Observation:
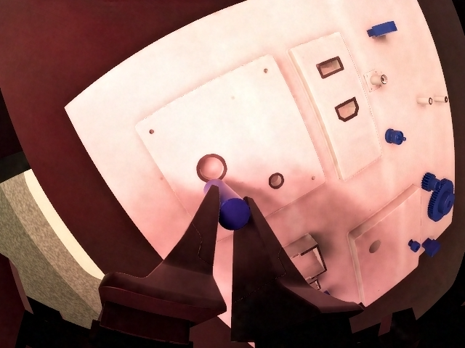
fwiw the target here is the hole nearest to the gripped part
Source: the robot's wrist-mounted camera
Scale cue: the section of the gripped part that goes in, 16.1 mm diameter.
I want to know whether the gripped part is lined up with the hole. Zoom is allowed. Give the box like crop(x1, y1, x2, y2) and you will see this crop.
crop(160, 140, 280, 260)
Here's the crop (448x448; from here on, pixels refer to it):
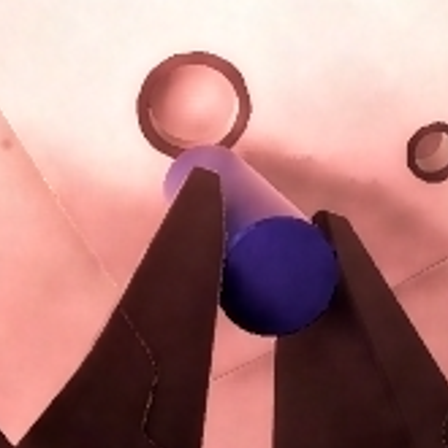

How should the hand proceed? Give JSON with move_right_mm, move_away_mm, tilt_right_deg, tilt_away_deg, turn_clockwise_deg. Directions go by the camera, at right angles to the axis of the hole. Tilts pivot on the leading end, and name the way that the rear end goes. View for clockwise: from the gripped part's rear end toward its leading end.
{"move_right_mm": -0.4, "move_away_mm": -11.5, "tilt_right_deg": -8, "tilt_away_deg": 6, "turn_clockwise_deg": 0}

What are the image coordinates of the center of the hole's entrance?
(193, 108)

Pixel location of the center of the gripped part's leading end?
(207, 187)

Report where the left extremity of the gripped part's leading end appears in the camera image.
(163, 195)

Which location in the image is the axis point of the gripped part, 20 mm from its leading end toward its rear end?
(230, 216)

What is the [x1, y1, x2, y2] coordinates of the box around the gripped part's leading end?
[163, 143, 250, 230]

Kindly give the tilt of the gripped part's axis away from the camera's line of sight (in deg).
17 deg

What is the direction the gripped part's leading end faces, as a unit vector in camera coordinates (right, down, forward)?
[-0.25, -0.15, 0.96]

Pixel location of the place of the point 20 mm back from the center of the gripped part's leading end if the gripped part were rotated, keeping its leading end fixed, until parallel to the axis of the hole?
(213, 231)

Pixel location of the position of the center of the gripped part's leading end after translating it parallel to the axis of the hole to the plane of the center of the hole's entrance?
(203, 164)
